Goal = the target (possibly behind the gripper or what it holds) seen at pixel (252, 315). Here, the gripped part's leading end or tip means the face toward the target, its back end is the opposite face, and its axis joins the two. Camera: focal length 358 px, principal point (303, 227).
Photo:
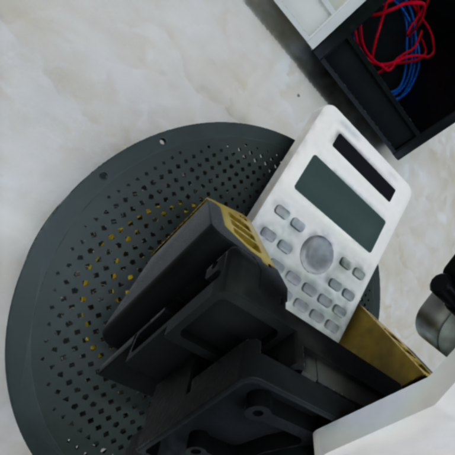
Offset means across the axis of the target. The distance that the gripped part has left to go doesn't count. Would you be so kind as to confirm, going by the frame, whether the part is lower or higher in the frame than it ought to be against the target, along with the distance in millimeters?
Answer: Higher, 30.3 mm
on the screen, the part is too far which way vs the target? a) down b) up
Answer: b
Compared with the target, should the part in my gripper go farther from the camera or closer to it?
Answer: It should go closer to the camera.
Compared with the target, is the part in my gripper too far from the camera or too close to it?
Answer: It's too far from the camera.
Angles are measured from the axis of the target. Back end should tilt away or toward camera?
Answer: away
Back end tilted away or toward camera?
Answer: toward
